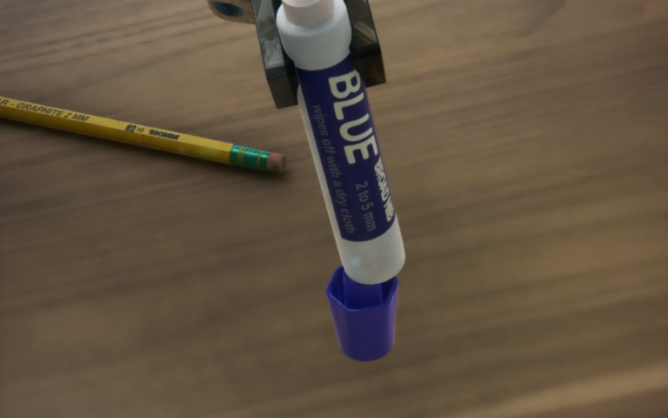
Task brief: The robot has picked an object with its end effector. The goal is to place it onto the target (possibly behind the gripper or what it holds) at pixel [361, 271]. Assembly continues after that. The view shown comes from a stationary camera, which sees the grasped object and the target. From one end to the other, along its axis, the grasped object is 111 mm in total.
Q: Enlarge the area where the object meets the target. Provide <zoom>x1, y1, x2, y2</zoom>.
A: <zoom>320, 150, 480, 310</zoom>
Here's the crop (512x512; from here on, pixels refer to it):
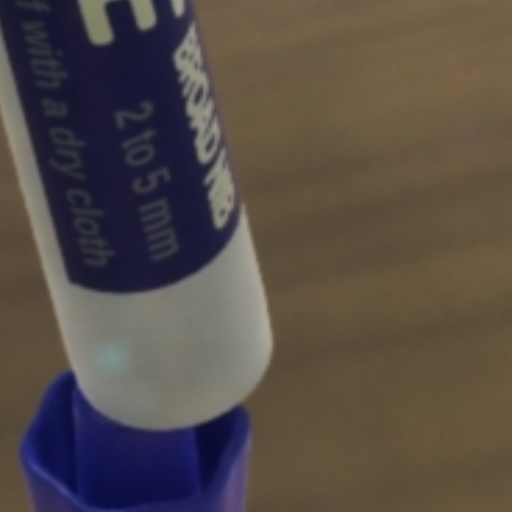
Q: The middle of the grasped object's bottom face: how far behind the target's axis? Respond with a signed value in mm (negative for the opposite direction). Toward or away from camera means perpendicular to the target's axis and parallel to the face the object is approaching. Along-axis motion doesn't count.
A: 1.3
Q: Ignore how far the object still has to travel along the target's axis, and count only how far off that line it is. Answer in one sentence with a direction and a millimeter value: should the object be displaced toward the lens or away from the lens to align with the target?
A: It should be displaced 1.3 mm toward the lens.
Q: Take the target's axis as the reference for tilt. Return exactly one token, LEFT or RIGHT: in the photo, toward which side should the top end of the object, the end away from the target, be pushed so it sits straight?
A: RIGHT
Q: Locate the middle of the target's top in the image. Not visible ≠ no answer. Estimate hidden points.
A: (130, 388)
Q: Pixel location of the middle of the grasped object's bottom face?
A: (173, 355)
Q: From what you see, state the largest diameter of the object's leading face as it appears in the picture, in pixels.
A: 201 px
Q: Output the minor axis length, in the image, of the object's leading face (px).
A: 147 px
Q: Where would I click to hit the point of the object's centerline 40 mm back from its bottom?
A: (89, 27)
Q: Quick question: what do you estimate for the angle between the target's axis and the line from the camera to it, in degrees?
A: 43 deg
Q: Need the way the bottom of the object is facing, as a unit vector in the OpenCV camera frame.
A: [0.18, 0.68, 0.71]
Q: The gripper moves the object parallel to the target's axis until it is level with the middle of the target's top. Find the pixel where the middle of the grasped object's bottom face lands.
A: (175, 373)
